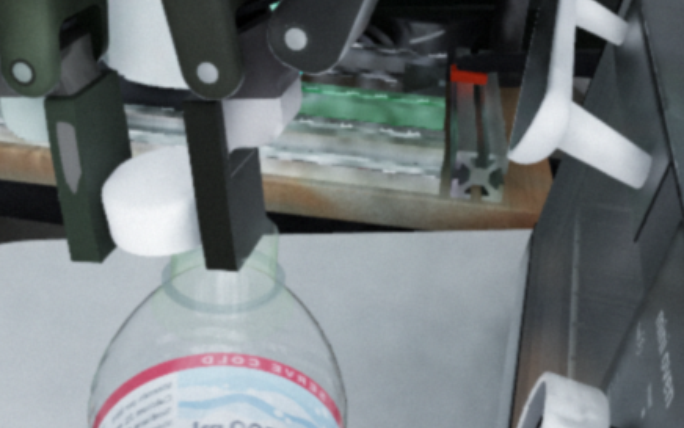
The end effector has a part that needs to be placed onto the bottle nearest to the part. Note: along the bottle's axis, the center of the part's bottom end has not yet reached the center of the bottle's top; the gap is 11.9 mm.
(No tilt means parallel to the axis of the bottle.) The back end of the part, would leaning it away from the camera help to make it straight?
Yes
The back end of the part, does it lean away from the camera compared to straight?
No
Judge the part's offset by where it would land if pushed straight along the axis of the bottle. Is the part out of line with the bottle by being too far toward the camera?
No
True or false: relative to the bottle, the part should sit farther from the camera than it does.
False
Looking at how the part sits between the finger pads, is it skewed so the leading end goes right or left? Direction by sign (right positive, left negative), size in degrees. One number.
0
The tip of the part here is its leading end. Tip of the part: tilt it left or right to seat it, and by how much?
Left by 11°
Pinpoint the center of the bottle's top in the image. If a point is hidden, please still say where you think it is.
[223, 274]
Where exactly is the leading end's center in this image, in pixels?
[171, 218]
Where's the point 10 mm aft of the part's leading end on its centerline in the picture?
[162, 181]
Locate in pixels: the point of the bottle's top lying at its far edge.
[222, 243]
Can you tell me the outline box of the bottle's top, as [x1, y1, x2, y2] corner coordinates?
[161, 243, 284, 309]
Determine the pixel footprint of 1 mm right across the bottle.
4.4
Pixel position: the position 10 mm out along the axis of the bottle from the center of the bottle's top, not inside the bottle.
[224, 236]
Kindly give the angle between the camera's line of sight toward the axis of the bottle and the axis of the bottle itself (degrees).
58 degrees
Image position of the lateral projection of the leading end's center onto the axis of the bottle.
[225, 228]
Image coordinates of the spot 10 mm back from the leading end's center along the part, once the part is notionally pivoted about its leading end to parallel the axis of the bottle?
[171, 178]
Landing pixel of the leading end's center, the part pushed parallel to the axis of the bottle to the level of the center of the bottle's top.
[171, 263]
